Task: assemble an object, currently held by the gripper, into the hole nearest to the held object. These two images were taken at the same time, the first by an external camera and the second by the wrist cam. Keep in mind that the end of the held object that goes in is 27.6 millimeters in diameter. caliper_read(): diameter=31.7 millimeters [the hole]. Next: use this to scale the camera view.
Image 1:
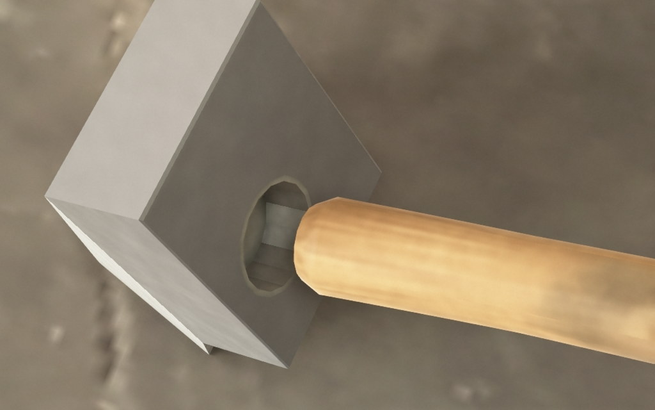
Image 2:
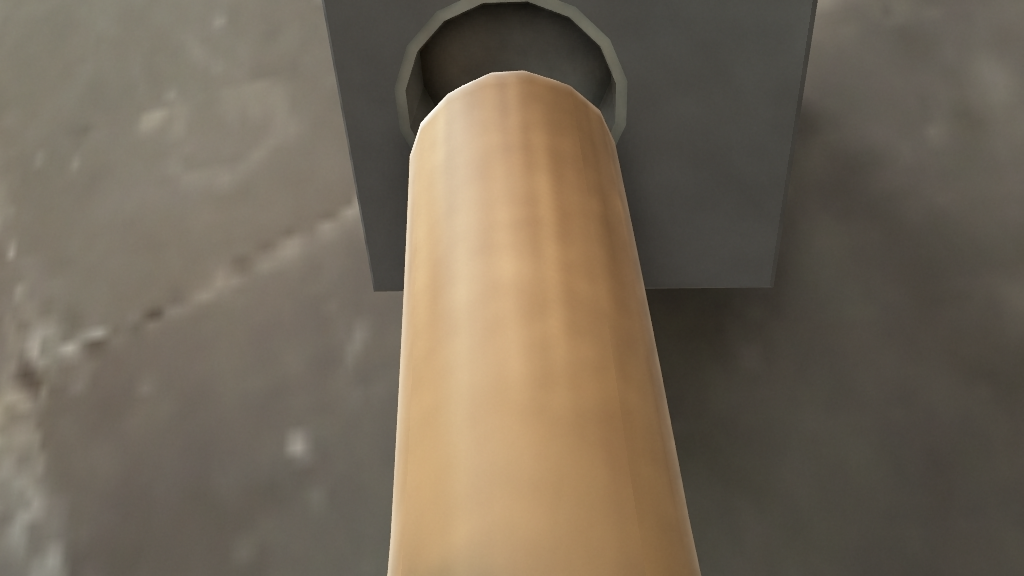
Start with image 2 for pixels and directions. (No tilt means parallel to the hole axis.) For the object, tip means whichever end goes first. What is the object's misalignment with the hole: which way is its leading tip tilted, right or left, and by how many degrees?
Left, 7 degrees

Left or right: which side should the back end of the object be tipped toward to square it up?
Left

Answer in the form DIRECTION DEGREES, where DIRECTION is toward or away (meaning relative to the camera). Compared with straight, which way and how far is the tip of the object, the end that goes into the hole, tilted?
toward 4
